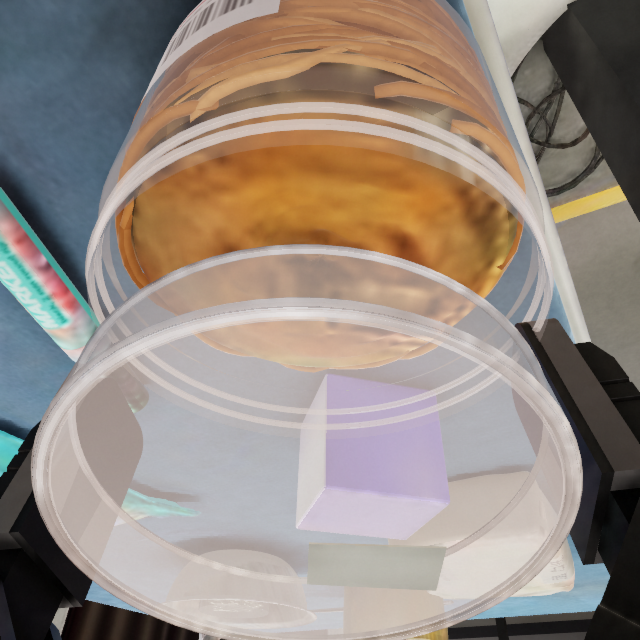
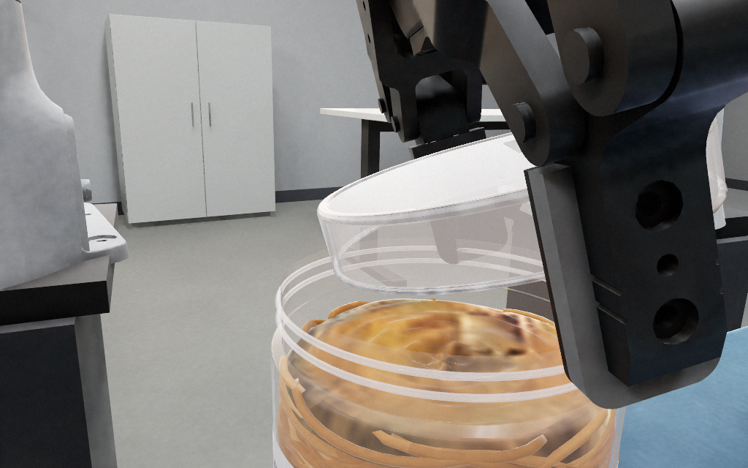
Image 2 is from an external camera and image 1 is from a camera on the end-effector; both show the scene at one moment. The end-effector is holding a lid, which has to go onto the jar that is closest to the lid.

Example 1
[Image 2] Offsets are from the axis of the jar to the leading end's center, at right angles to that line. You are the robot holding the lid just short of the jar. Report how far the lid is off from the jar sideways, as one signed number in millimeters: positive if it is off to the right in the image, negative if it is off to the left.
+13.3 mm

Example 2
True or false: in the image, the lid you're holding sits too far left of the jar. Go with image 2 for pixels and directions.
False
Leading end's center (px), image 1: (309,454)
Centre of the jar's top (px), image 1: (318,327)
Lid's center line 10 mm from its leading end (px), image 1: (307,502)
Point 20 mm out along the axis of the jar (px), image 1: (314,428)
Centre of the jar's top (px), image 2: (446,291)
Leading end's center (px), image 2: (510,219)
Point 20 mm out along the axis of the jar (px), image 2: (451,208)
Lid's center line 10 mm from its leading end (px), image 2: (501,176)
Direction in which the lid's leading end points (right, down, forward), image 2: [0.26, 0.94, 0.22]
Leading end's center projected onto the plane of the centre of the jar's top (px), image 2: (504,295)
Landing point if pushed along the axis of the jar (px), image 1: (312,368)
